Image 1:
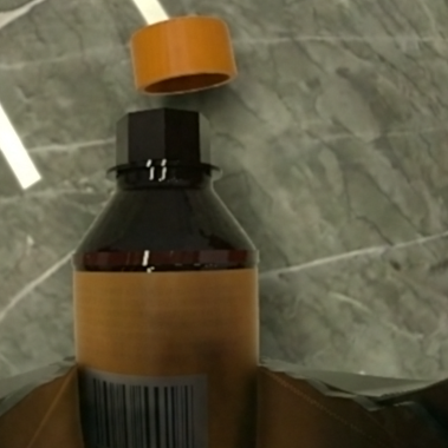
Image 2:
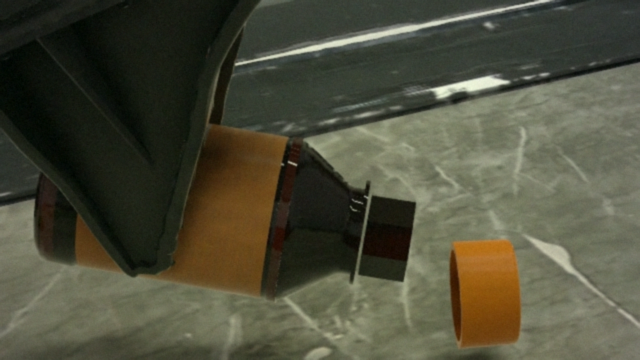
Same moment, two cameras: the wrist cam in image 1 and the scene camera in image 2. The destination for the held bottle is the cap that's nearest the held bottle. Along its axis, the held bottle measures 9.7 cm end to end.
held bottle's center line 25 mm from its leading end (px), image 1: (164, 222)
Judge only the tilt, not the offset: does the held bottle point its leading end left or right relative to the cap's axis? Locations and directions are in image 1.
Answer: right
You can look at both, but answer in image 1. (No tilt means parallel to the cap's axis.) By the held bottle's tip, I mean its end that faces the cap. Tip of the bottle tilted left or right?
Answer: Right
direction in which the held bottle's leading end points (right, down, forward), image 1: [-0.02, -0.99, 0.10]
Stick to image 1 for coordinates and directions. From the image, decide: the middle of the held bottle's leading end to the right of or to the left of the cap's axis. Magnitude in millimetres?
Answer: 7.7 mm left
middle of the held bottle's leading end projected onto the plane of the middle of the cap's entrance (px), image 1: (156, 78)
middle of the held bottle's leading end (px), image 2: (410, 240)
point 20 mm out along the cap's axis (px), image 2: (379, 300)
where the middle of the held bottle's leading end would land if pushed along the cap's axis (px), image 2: (451, 238)
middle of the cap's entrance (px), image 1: (186, 83)
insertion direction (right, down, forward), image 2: [1.00, -0.06, 0.02]
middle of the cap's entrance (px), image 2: (455, 295)
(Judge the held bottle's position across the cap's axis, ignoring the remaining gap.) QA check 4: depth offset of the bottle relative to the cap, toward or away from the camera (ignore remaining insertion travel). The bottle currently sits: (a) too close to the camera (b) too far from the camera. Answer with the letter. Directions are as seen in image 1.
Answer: a
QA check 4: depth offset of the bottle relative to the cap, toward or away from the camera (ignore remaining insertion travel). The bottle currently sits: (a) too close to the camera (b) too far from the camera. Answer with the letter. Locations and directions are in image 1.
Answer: a
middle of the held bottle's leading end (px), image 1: (162, 121)
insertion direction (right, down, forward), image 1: [-0.15, -0.98, -0.10]
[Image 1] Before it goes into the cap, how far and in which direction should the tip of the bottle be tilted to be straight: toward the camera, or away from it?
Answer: 11.6° toward the camera
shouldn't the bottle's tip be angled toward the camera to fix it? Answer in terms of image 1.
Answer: yes
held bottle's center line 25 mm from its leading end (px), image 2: (317, 224)
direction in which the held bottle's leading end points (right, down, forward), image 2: [0.98, 0.17, -0.02]
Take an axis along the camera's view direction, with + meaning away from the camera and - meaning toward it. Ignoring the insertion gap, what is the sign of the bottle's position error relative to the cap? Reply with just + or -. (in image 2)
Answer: +
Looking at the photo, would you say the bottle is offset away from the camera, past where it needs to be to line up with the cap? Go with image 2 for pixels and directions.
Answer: Yes
